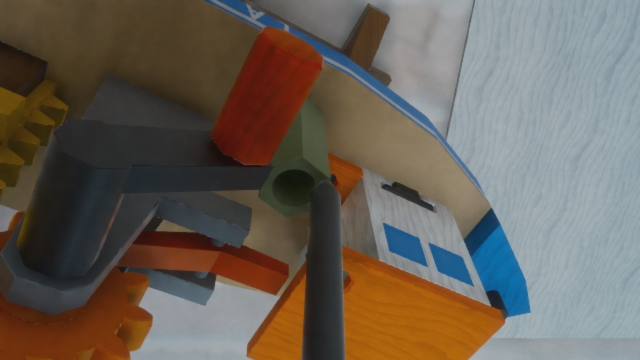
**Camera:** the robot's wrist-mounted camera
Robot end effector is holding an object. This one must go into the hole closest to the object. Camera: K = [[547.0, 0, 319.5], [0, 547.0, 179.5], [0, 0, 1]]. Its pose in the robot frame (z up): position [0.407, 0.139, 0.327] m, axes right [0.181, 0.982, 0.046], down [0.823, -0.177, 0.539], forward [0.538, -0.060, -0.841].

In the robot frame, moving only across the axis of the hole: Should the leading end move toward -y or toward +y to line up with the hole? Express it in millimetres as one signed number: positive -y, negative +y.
9.8
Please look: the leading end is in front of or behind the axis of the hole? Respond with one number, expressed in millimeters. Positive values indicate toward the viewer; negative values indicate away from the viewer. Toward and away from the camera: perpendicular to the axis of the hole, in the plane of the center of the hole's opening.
1.6
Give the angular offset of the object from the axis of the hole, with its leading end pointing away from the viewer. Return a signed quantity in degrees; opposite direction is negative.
1
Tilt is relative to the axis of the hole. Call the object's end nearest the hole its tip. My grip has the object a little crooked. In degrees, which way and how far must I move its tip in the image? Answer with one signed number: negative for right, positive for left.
3°
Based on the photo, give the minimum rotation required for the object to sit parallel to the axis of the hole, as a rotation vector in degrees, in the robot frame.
[-3, 1, 0]
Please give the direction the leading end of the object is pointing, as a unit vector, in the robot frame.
[0.02, 0.06, -1.00]
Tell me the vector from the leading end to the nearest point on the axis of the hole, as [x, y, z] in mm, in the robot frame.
[0.2, -9.8, 0.0]
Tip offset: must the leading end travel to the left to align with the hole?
yes
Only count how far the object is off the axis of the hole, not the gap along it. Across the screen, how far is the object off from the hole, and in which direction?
9.7 mm to the right
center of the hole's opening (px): [294, 188]
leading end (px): [325, 185]
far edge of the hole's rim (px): [295, 206]
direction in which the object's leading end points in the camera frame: [0.02, -0.53, 0.85]
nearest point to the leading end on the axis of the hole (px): [294, 191]
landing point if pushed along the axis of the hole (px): [325, 182]
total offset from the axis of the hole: 9.8 mm
